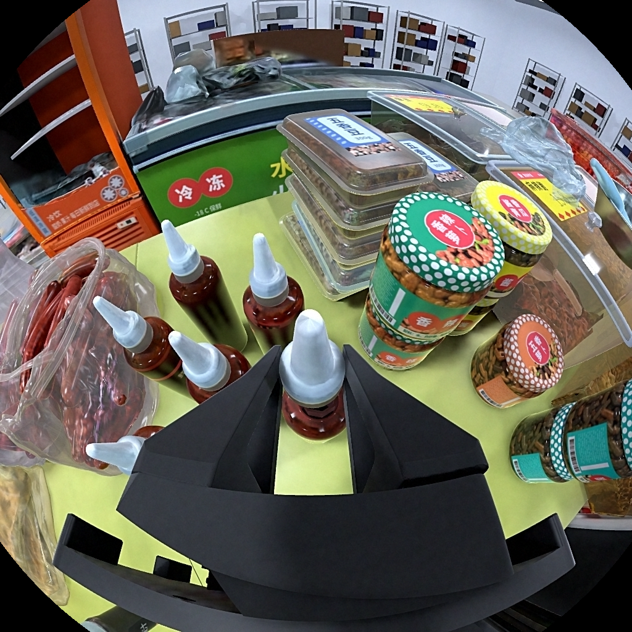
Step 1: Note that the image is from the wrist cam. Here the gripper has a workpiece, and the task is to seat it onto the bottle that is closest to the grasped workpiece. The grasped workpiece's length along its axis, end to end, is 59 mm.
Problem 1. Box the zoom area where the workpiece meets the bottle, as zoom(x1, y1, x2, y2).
zoom(250, 280, 400, 430)
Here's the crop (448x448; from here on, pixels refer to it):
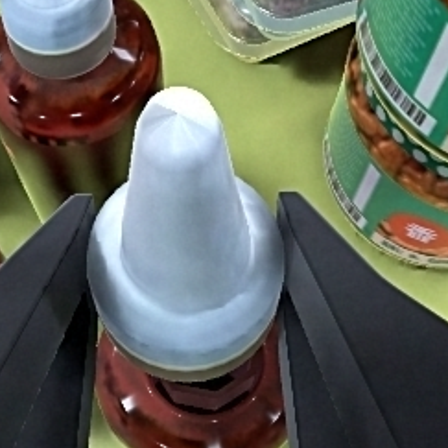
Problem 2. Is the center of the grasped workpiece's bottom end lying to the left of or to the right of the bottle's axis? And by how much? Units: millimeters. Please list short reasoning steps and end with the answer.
Leading end at [187, 295], bottle at [206, 341]
Gap along the axis ≈ 28.3 mm
Pushed straight on, it lands at [188, 334]
Its miss has a component of 17.5 px left
Scale that way ≈ 5.3 px/mm
Offset = 17.5 / 5.3 = 3.3 mm
Answer: Left, 3.3 mm
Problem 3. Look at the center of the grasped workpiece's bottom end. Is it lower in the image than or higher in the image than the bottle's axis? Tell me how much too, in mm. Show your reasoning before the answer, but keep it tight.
Leading end at [187, 295], bottle at [206, 341]
Gap along the axis ≈ 28.3 mm
Pushed straight on, it lands at [188, 334]
Its miss has a component of 7.2 px toward the top of the picture
Scale that way ≈ 5.11 px/mm
Offset = 7.2 / 5.11 = 1.4 mm
Answer: Higher, 1.4 mm
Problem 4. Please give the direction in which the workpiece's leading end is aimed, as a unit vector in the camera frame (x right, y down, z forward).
[0.00, 0.49, 0.87]
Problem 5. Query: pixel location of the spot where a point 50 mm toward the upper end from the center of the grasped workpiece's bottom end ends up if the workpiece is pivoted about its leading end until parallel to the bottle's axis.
[183, 161]
